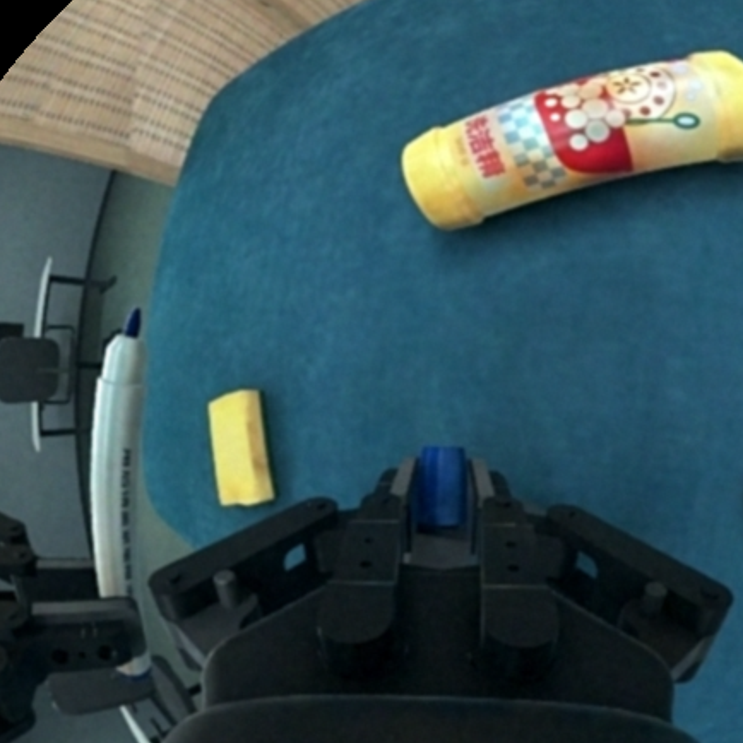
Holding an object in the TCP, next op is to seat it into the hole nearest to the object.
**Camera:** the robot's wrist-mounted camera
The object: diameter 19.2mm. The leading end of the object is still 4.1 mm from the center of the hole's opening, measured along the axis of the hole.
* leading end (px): (441, 521)
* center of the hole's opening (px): (439, 517)
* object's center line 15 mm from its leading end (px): (442, 483)
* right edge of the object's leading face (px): (466, 521)
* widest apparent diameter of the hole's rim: 47 px
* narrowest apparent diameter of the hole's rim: 19 px
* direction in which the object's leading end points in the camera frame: [-0.02, 1.00, -0.08]
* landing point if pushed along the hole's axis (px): (439, 530)
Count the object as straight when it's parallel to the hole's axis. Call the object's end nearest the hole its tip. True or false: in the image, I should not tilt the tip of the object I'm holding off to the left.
False
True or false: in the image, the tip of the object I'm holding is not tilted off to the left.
True
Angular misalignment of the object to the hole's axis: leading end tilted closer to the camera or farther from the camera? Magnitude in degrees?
14 degrees closer
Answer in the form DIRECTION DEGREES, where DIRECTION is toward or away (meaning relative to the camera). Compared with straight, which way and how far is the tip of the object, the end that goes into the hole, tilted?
toward 14
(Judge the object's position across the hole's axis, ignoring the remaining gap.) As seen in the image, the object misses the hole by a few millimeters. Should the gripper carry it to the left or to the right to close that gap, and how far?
To the left, 1.3 mm
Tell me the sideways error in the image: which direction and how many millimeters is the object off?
Right, 1.3 mm
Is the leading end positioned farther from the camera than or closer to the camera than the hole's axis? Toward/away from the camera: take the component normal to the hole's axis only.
closer
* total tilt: 19 degrees
